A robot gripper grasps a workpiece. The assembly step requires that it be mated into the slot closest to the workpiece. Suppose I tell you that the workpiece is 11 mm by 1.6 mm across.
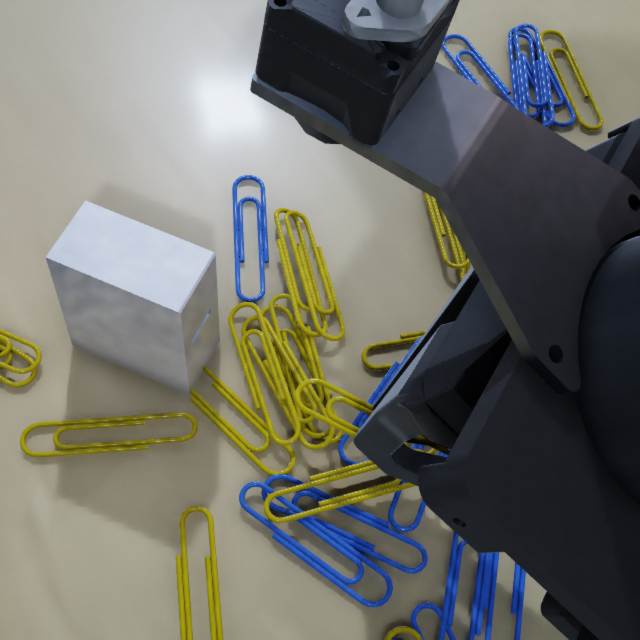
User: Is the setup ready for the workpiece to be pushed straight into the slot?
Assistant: No. Tilt the workpiece's back end 4° toward the top of the picture and 3° further from the camera, pivoting on its leading end. Roll it 3° clockwise, as seen from its back end. Shift the workpiece 5.6 mm toward the top of the picture and 1.6 mm nearer to the camera. Then push it straight in.

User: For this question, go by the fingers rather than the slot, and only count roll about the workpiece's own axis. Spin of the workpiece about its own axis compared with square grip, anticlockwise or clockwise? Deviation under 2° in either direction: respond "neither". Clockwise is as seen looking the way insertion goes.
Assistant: anticlockwise

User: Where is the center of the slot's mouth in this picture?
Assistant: (201, 326)

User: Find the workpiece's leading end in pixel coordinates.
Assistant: (297, 387)

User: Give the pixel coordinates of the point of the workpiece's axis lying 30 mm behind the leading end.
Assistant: (393, 436)

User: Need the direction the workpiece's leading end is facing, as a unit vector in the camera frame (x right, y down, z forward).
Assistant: [-0.88, -0.43, 0.21]

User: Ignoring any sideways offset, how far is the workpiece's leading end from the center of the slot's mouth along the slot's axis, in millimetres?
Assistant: 31.5 mm

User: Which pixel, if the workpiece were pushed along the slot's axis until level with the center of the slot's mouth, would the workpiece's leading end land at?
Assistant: (195, 344)

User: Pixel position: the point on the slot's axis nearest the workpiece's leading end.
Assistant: (304, 368)
